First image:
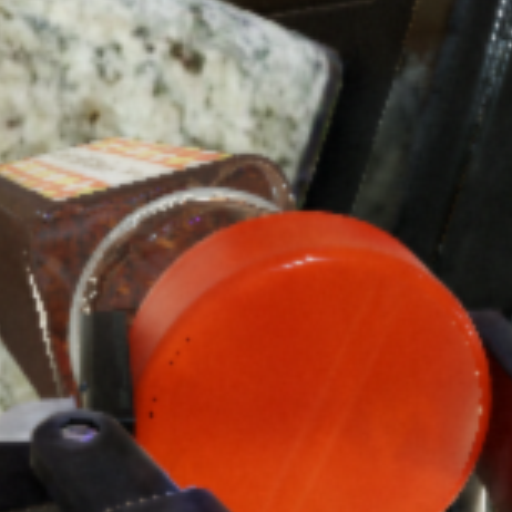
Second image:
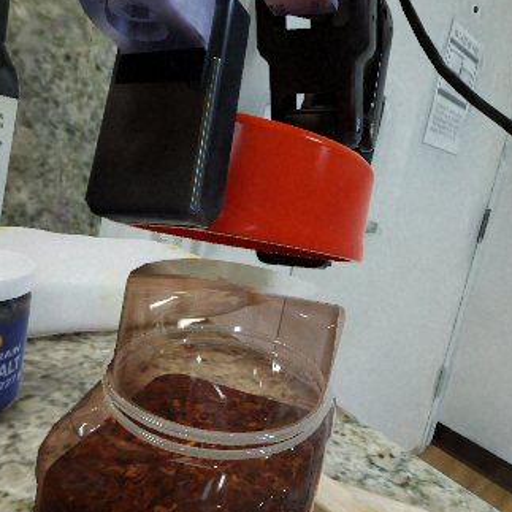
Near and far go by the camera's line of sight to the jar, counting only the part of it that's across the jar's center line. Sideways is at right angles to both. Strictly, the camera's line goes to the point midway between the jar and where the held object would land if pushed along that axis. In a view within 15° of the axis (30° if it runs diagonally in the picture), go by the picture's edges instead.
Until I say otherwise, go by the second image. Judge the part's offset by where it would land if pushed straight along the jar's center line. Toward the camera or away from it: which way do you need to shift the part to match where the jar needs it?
Away

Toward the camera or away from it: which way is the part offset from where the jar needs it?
Toward

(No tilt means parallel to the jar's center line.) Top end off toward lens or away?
away

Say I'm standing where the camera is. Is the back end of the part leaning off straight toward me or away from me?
Away

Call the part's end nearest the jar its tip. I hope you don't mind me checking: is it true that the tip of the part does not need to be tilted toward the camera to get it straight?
Yes

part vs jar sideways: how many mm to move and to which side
2.4 mm, right

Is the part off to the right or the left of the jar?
It's off to the left.
